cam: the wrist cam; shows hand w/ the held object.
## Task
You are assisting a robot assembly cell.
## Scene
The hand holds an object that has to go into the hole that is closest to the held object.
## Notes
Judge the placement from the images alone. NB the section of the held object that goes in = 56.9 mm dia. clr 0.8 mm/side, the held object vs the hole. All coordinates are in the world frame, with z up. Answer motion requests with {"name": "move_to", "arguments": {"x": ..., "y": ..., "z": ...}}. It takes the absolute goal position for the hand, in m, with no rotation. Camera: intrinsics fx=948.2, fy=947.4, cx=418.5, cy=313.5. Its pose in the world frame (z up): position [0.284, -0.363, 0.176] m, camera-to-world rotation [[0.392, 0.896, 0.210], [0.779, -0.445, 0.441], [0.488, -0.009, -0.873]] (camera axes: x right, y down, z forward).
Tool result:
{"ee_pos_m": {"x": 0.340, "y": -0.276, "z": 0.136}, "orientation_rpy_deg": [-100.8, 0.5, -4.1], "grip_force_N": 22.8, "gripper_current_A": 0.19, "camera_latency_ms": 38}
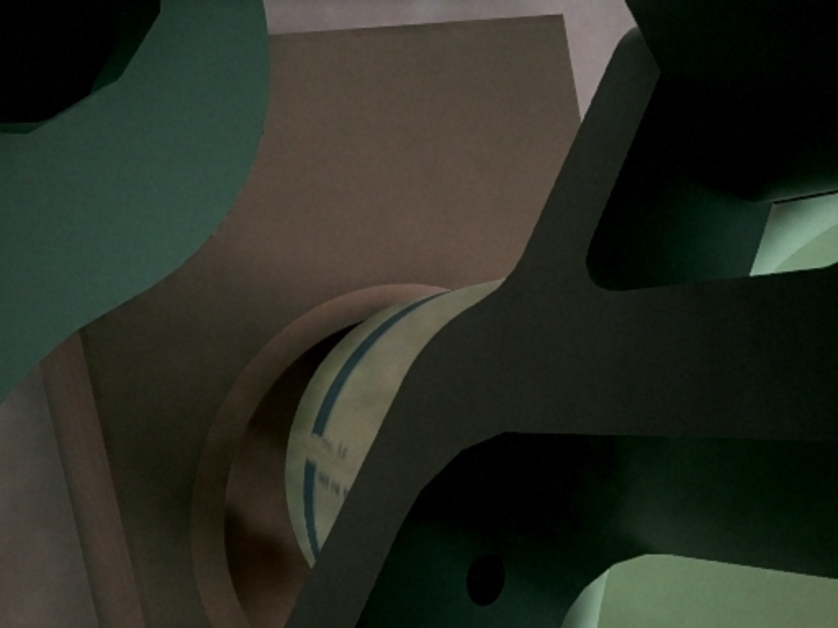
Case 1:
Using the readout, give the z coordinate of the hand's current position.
0.136 m
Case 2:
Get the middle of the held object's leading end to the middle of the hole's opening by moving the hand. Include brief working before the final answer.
Now at {"x": 0.340, "y": -0.276, "z": 0.136}
Move by {"x": 0.004, "y": -0.007, "z": -0.002}
x: 0.340 + 0.004 = 0.344
y: -0.276 - 0.007 = -0.283
z: 0.136 - 0.002 = 0.134
Answer: {"name": "move_to", "arguments": {"x": 0.344, "y": -0.283, "z": 0.134}}
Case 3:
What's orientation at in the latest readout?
[-100.8, 0.5, -4.1]
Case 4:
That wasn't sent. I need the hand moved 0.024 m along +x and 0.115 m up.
{"name": "move_to", "arguments": {"x": 0.364, "y": -0.276, "z": 0.251}}
